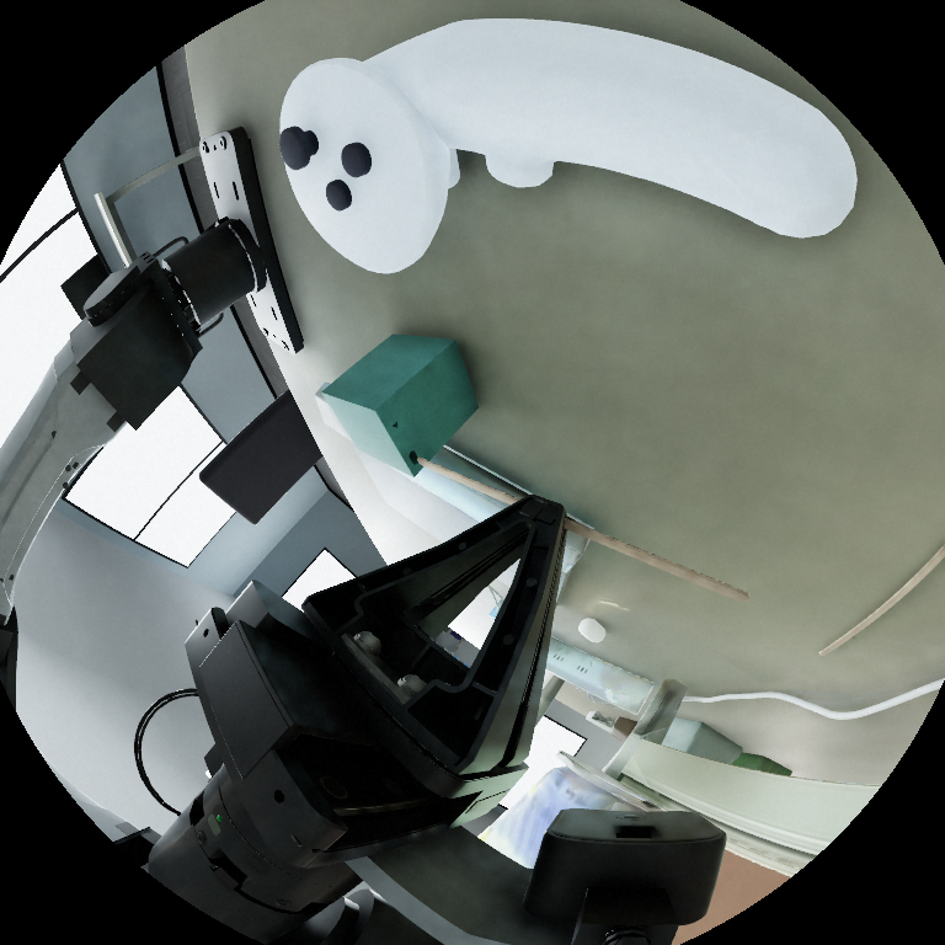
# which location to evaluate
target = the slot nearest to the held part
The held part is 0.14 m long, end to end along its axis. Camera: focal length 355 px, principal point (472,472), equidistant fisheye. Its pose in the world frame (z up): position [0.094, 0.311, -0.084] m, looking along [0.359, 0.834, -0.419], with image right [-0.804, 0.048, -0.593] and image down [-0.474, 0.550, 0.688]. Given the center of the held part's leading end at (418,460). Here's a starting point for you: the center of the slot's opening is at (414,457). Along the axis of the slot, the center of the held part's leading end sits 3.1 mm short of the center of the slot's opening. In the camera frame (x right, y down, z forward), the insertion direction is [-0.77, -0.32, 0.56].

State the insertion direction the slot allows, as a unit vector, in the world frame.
[0.97, 0.25, 0.00]
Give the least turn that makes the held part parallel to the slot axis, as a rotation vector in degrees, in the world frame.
[1, -3, -6]
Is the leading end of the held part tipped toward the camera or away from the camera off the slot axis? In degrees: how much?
away, 7 degrees
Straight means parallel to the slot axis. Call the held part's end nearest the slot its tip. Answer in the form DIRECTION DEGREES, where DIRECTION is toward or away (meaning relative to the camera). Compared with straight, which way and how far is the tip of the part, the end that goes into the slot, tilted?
away 7
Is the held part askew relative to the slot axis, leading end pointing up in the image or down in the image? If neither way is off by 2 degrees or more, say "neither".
neither
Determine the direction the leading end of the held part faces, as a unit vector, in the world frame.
[0.93, 0.35, -0.05]
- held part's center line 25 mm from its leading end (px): (455,476)
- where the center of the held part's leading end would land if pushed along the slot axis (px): (414,458)
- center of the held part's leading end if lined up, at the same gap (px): (418,459)
